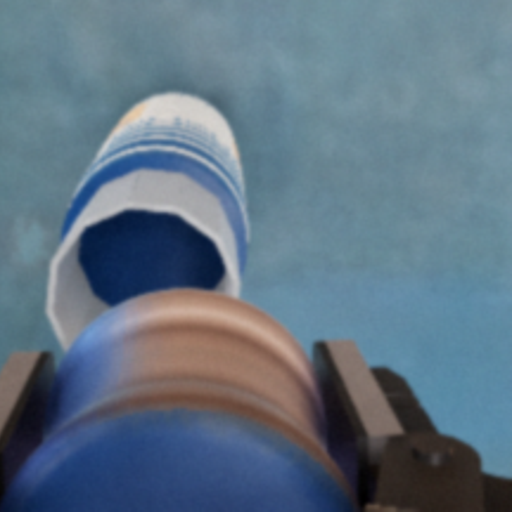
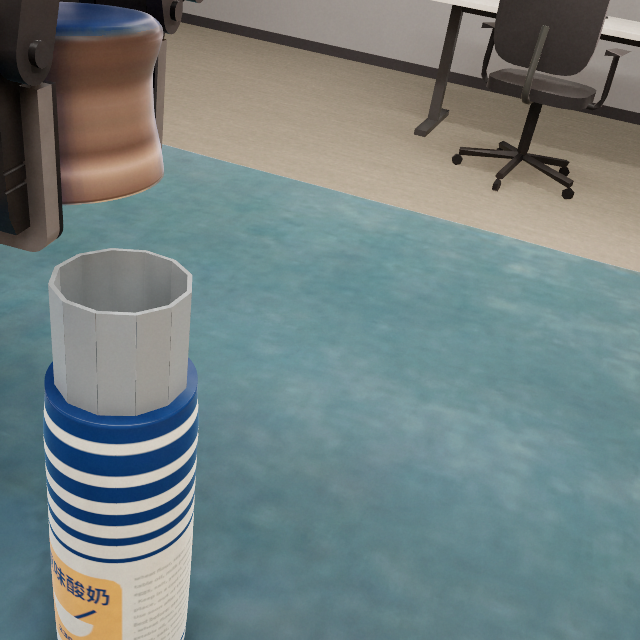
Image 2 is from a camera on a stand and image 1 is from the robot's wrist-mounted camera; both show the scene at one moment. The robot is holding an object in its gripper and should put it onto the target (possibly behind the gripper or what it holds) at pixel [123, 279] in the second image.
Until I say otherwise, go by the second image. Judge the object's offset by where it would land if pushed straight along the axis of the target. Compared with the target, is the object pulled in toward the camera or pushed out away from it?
Pulled in
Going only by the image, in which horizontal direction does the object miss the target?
Leftward
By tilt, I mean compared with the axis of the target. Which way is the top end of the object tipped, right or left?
It's tipped left.
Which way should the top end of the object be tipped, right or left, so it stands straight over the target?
It should be tipped right.
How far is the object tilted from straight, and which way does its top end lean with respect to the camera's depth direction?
3 degrees, top end away from the camera
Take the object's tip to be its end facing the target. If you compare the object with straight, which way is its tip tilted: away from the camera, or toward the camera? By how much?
Toward the camera, 3 degrees
